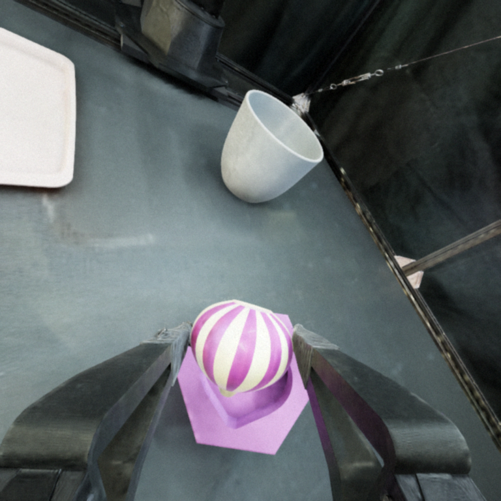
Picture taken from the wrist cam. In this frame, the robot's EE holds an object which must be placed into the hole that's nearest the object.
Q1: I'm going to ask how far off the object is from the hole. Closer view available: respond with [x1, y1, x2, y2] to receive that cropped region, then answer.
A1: [120, 210, 380, 470]
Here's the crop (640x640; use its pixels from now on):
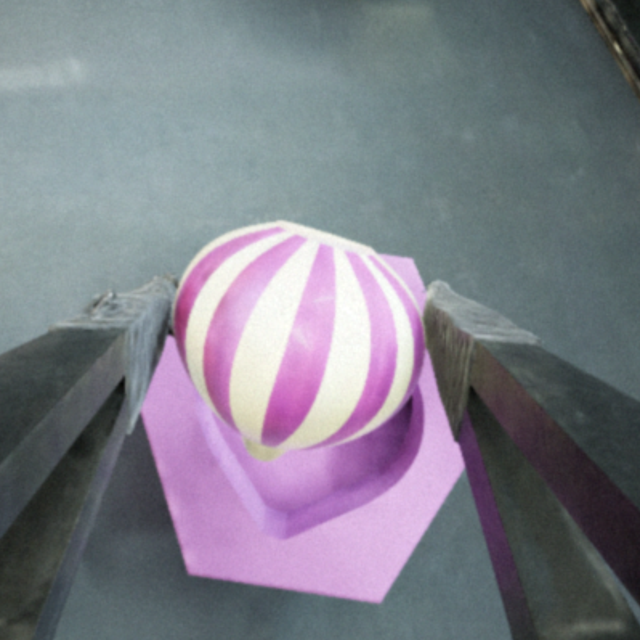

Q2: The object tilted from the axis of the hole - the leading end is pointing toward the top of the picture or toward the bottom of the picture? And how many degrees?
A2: up, 11 degrees

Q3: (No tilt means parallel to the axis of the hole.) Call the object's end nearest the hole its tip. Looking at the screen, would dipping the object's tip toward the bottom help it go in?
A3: Yes

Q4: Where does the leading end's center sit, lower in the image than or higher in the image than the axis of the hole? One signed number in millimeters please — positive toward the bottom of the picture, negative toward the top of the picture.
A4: -22

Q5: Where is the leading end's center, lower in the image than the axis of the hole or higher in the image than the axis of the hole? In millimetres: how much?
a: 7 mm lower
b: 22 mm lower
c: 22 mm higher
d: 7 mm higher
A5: c

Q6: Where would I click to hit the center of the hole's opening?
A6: (308, 406)

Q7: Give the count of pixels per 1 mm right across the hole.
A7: 3.8

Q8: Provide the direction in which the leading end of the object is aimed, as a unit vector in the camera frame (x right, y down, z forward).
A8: [-0.06, 0.09, 0.99]

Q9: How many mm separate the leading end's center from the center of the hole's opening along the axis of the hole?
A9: Can't tell exactly when looking along the axis: roughly 25 to 44 mm. A look from the side would help.

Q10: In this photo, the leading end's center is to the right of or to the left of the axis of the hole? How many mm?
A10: left, 3 mm

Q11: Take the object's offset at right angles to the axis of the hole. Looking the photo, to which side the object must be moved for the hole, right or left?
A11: Right

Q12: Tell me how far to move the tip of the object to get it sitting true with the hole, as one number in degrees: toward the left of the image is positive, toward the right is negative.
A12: -2°

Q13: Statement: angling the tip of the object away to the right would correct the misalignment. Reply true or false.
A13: true

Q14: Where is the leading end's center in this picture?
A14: (297, 325)

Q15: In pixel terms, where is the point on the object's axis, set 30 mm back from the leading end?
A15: (302, 373)

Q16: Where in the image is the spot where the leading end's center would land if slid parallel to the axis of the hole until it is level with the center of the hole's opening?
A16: (299, 316)
